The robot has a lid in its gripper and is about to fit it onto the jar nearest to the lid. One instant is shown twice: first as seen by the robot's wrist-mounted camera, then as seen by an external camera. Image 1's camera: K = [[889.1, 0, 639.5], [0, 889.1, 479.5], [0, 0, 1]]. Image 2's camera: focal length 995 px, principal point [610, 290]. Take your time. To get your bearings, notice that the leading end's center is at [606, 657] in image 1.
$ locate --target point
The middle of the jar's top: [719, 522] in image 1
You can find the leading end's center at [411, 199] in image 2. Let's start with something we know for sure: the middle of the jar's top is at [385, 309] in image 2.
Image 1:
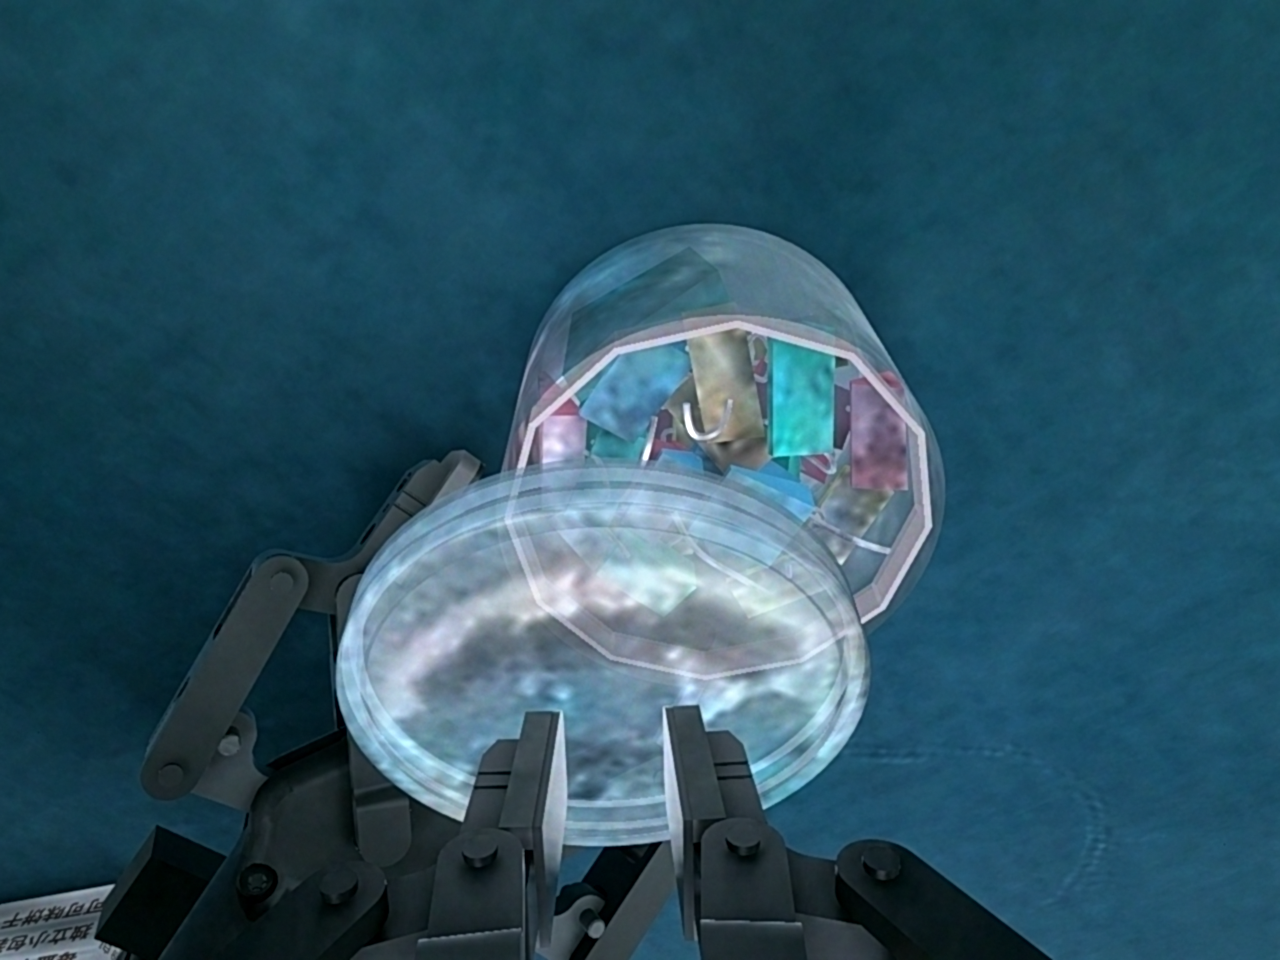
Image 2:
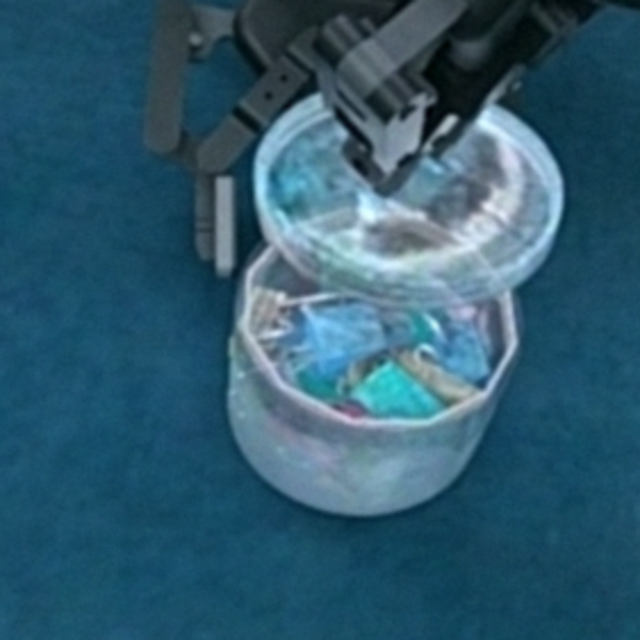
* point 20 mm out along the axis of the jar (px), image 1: [728, 579]
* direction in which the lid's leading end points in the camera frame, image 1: [-0.03, -0.62, 0.78]
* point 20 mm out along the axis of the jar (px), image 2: [394, 273]
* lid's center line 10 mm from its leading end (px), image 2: [413, 178]
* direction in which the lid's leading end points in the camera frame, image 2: [-0.22, 0.65, 0.73]
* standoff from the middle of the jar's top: 0.026 m
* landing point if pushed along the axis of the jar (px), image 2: [399, 247]
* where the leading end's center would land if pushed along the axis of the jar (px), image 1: [608, 578]

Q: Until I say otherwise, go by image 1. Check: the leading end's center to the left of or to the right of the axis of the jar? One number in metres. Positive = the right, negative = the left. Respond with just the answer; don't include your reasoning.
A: -0.025

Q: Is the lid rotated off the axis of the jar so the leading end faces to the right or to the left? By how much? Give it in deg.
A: 1 degree left

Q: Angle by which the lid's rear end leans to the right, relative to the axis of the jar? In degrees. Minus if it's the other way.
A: 1

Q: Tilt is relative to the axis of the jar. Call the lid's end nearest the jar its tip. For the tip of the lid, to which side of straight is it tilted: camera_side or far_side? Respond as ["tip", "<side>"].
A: ["tip", "camera_side"]

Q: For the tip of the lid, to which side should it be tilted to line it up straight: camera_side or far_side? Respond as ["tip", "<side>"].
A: ["tip", "far_side"]

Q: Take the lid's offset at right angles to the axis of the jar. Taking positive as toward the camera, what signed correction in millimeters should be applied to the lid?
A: +14 mm

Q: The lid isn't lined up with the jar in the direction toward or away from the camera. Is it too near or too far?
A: Too far

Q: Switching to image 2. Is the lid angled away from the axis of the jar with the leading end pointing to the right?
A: yes
